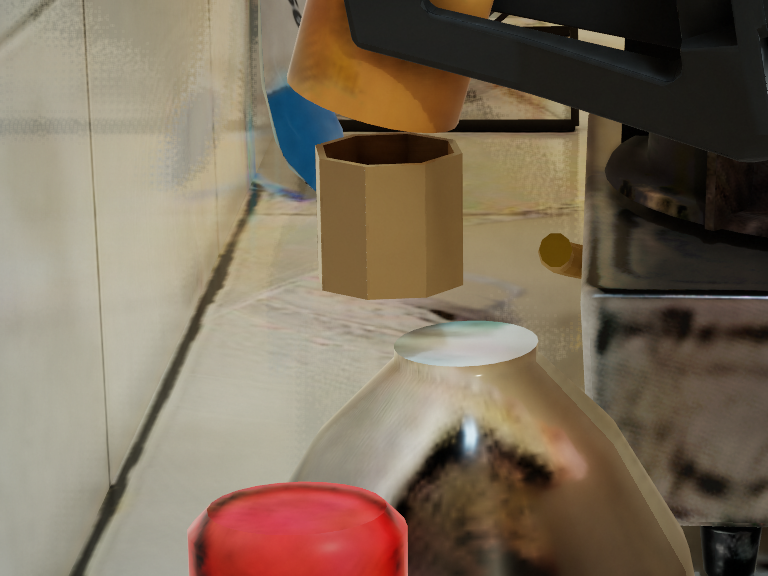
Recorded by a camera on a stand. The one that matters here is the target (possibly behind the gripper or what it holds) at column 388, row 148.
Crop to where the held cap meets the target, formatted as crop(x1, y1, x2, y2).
crop(210, 0, 500, 290)
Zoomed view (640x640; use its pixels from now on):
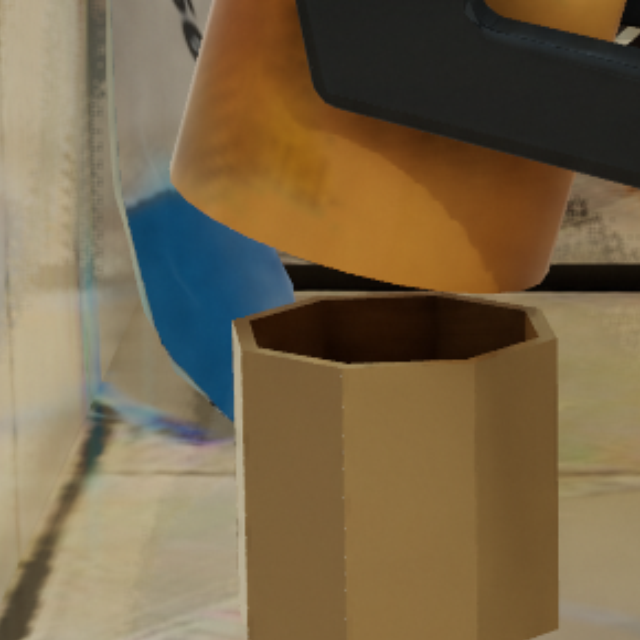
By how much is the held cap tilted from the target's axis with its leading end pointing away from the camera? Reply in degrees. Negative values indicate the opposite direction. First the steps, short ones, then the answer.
If it were straight, the held cap would be seen about 78° from end-on
It's seen about 75° from end-on
Its back end leans 78 - 75 = 3° closer to the camera, so its leading end points farther from the camera
Final answer: 3
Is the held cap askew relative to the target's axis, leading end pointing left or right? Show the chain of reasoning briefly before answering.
Leading end at [359, 220]
10 mm back along its center line: [389, 110]
If it were straight, that would be at [357, 105]
The difference has a component of 32.6 px right
At about 11.74 px/mm, that's 32.6 / 11.74 = 2.8 mm
Its back end leans asin(2.8 / 10) = 16° that way, so its leading end points left
Final answer: left
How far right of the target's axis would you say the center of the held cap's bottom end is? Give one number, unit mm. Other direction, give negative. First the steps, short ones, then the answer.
Leading end at [359, 220], target at [393, 328]
Gap along the axis ≈ 7.6 mm
Pushed straight on, it lands at [360, 307]
Its miss has a component of 32.3 px left
Scale that way ≈ 11.71 px/mm
Offset = 32.3 / 11.71 = 2.8 mm
Final answer: -2.8
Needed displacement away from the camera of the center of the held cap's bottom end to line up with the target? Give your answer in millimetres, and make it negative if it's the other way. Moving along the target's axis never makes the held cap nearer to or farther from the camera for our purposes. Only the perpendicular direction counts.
-8.3
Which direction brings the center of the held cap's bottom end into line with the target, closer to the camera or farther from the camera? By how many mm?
closer, 8.3 mm
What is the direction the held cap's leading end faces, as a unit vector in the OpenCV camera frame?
[-0.26, 0.90, 0.34]
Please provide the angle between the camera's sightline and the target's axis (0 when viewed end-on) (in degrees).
77°
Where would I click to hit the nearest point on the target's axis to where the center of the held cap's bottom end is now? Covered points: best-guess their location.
[391, 240]
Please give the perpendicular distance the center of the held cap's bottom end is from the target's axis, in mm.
8.8 mm
